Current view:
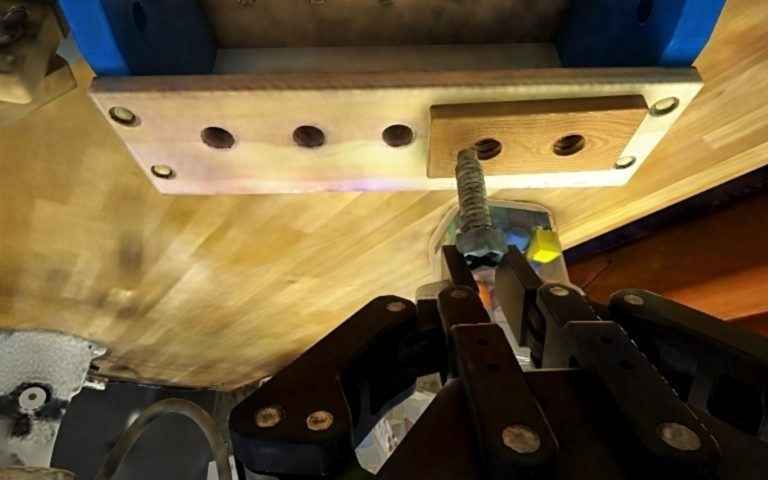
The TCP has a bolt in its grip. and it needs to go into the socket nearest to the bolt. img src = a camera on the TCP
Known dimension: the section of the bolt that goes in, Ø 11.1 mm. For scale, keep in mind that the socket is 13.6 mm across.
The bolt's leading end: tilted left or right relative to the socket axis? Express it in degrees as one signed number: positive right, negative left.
1
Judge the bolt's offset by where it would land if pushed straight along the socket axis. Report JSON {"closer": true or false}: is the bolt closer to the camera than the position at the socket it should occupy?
{"closer": true}
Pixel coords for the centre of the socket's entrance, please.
(486, 150)
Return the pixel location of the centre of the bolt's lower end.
(466, 154)
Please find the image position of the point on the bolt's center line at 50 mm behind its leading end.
(480, 259)
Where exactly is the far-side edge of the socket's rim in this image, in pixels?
(487, 159)
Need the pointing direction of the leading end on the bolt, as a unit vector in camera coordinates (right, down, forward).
[-0.01, -0.87, 0.49]
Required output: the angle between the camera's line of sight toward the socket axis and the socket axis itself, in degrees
51 degrees
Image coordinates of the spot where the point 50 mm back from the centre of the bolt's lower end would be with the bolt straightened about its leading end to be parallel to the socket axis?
(482, 259)
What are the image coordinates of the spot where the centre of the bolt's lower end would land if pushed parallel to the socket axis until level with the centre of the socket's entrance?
(465, 143)
